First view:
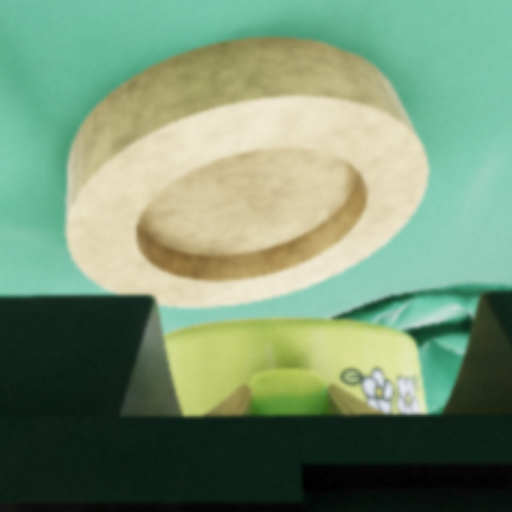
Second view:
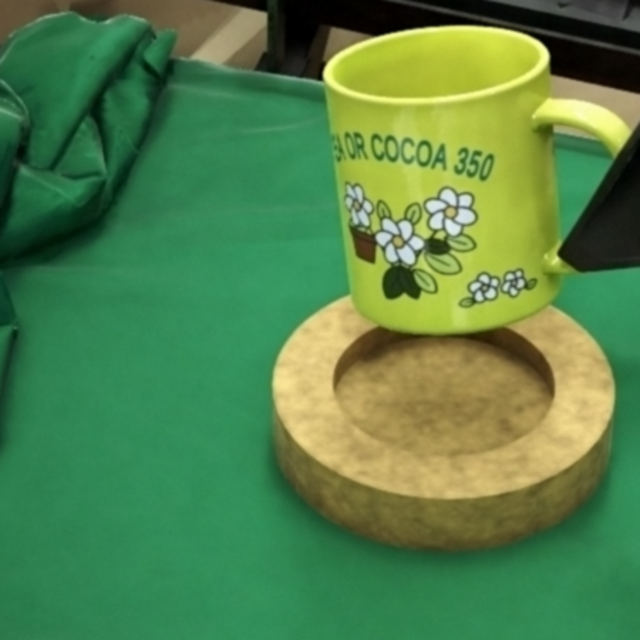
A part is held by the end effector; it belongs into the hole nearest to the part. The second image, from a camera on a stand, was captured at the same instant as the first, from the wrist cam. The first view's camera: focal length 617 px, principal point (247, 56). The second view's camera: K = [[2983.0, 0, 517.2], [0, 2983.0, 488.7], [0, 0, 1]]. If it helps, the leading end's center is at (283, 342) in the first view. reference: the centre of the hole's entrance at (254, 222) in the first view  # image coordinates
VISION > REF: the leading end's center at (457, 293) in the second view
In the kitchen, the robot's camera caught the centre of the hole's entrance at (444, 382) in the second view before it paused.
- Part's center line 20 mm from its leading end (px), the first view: (285, 414)
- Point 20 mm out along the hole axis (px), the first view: (265, 270)
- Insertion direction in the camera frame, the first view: [-0.19, -0.68, 0.71]
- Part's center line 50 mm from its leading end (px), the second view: (447, 174)
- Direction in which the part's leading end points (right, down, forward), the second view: [0.08, 0.89, 0.46]
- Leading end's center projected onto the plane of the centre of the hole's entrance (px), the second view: (454, 385)
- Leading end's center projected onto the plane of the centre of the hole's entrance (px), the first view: (254, 216)
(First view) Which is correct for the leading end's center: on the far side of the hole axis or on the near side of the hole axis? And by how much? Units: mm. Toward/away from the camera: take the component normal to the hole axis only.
Near side, 4.4 mm
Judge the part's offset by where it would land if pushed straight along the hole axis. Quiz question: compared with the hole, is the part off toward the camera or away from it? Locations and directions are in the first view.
Toward it
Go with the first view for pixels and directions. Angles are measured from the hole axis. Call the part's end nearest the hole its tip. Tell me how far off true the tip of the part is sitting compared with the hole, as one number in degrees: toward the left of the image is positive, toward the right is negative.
-12°
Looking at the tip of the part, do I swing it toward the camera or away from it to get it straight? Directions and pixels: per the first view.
Away
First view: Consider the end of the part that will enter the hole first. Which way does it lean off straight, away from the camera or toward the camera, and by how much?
Toward the camera, 11°
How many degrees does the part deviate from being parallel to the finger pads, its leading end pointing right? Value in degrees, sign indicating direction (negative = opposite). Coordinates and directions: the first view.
0
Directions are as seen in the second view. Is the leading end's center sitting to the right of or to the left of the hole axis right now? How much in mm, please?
Right, 4.2 mm
